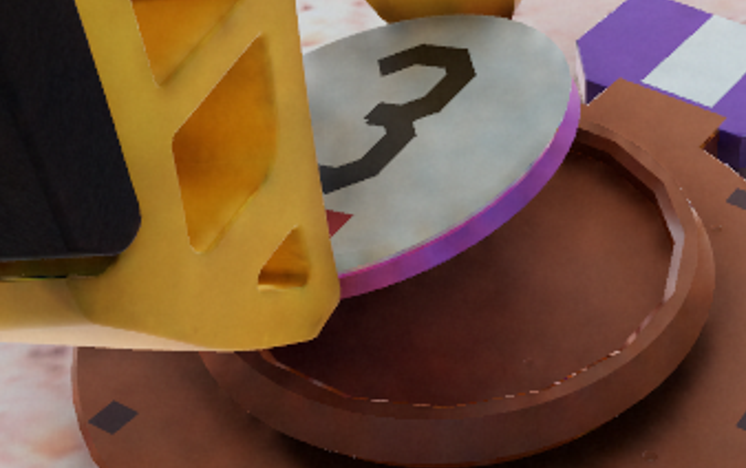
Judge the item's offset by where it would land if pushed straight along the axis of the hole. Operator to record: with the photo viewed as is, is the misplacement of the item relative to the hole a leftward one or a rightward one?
Leftward
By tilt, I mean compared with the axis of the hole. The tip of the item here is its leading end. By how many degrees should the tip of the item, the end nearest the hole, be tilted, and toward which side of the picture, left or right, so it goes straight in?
16° to the left
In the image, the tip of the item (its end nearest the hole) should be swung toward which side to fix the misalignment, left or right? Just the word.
left
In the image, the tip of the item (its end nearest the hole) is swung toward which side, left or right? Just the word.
right
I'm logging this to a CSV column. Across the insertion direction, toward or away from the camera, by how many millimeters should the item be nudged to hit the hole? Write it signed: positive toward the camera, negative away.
5
